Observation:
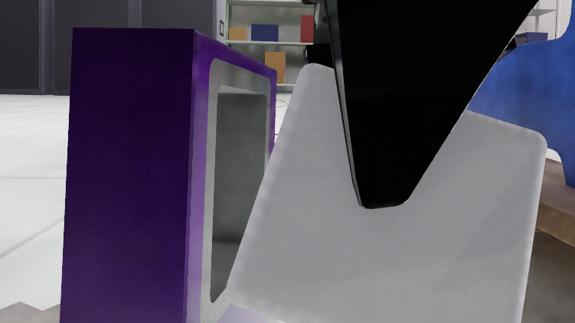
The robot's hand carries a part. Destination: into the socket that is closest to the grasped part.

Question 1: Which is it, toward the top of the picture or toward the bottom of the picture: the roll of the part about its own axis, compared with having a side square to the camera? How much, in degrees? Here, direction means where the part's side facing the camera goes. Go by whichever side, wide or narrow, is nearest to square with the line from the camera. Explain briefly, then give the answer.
Across its leading end, its midline runs from (235, 284) to (299, 95)
Square to the camera, that would run from (237, 282) to (299, 92)
So it's rolled about 6° toward the top of the picture
Answer: Up, 6°
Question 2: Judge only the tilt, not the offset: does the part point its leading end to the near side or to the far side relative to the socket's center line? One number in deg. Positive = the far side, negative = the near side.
-7
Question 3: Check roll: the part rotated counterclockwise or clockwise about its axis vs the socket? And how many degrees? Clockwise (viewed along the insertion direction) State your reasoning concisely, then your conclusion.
Across its leading end, its midline runs from (235, 284) to (299, 95)
Matched to the socket, that would run from (240, 276) to (299, 90)
So it's rolled about 17° clockwise
Answer: Clockwise, 17°
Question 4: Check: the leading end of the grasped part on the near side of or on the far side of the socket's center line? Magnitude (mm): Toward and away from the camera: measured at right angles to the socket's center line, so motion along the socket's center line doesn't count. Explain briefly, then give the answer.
Leading end at (269, 183), socket at (244, 179)
Gap along the axis ≈ 15.2 mm
Pushed straight in, it lands at (225, 181)
Its miss has a component of 18.1 px to the near side
Scale that way ≈ 0.76 px/mm
Offset = 18.1 / 0.76 = 23.8 mm
Answer: Near side, 23.8 mm
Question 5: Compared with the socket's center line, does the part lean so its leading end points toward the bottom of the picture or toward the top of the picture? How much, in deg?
Up, 15°
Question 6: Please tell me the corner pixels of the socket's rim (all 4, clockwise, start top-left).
(217, 84), (267, 94), (261, 242), (209, 308)
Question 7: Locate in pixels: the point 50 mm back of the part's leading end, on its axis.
(412, 229)
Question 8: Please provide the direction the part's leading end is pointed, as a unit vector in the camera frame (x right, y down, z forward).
[-0.95, -0.30, 0.03]
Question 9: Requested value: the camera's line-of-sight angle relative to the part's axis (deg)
86°
